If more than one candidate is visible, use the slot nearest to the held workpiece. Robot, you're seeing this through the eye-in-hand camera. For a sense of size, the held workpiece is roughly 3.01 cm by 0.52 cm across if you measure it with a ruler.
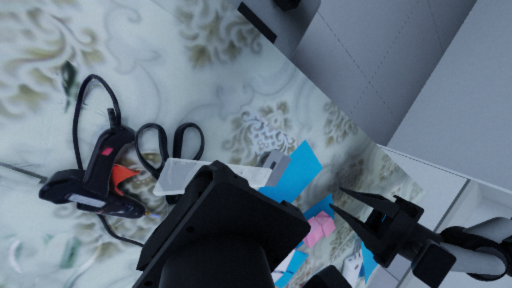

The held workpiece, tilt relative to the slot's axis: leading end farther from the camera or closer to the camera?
farther
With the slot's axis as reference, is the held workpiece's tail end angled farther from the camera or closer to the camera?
closer
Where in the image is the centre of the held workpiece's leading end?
(267, 177)
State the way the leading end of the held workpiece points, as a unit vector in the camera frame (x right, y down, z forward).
[0.46, 0.15, 0.87]
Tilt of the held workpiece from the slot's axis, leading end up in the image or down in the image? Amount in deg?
up, 3°
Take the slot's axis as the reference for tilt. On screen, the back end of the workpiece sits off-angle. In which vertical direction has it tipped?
Down
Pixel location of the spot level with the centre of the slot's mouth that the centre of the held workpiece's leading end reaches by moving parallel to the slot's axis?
(267, 177)
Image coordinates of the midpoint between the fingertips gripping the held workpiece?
(212, 175)
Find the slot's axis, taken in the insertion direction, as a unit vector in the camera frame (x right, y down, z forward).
[0.50, 0.20, 0.84]
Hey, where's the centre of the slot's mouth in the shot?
(270, 170)
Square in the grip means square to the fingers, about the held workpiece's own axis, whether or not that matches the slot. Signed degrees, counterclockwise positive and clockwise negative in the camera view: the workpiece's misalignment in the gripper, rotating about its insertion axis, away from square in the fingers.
13°
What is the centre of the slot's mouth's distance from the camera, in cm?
32.3 cm
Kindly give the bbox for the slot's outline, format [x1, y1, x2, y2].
[263, 160, 276, 180]
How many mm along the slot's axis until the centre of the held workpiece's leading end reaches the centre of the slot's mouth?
Hard to tell from this far: about 0 to 9 mm. A closer look would help.
